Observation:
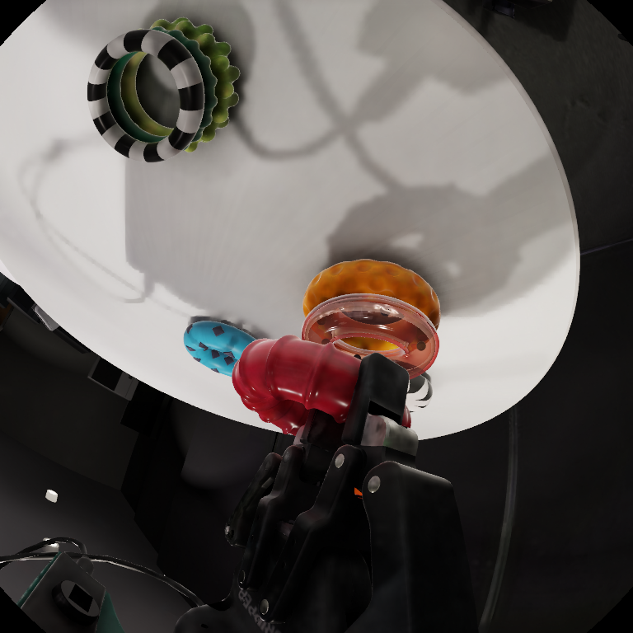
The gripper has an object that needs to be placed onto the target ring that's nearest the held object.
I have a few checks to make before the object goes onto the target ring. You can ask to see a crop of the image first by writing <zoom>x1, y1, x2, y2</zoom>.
<zoom>190, 200, 540, 550</zoom>
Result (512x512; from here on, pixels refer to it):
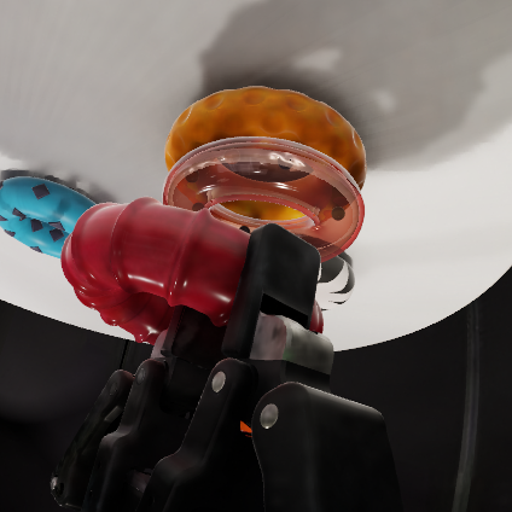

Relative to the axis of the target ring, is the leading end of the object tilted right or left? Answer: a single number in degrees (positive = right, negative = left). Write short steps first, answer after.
Leading end at (202, 263)
10 mm back along its center line: (192, 286)
If it were straight, that would be at (196, 288)
The difference has a component of 4.2 px left
At about 2.75 px/mm, that's 4.2 / 2.75 = 1.5 mm
Its tail end leans asin(1.5 / 10) = 9° that way, so its leading end points right
Answer: 9

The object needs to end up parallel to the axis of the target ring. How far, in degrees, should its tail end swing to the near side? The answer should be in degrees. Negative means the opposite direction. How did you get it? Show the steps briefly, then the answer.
Leading end at (202, 263)
10 mm back along its center line: (192, 286)
If it were straight, that would be at (196, 288)
The difference has a component of 0.7 px to the near side
At about 0.82 px/mm, that's 0.7 / 0.82 = 0.9 mm
Its tail end leans asin(0.9 / 10) = 5° that way, so its leading end points to the far side
Answer: -5
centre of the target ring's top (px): (258, 236)
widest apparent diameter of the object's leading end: 213 px
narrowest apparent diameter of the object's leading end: 92 px
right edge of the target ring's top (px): (344, 250)
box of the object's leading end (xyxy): [106, 195, 307, 311]
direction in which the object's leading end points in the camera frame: [0.36, -0.73, 0.58]
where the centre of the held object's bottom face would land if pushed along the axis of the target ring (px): (210, 224)
